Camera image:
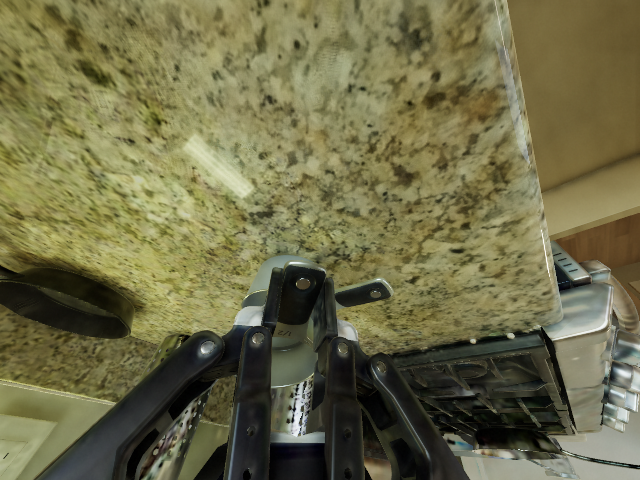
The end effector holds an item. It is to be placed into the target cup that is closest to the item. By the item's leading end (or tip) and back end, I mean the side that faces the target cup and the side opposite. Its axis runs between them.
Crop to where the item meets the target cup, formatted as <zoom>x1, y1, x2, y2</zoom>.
<zoom>210, 260, 360, 410</zoom>
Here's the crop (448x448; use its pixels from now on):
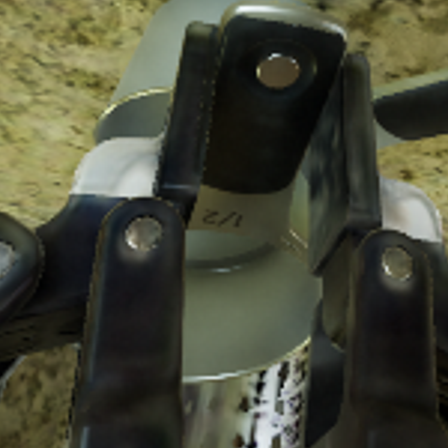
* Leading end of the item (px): (204, 202)
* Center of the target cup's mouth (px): (225, 162)
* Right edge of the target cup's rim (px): (348, 184)
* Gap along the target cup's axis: 1.52 cm
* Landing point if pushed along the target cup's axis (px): (214, 157)
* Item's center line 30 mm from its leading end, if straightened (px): (180, 309)

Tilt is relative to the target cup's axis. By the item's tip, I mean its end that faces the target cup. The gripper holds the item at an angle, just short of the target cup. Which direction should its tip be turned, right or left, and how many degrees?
Right, 6 degrees

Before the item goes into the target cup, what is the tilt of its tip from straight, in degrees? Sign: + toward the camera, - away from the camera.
-14°

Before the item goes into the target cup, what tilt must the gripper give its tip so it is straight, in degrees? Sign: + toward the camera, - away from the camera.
+14°
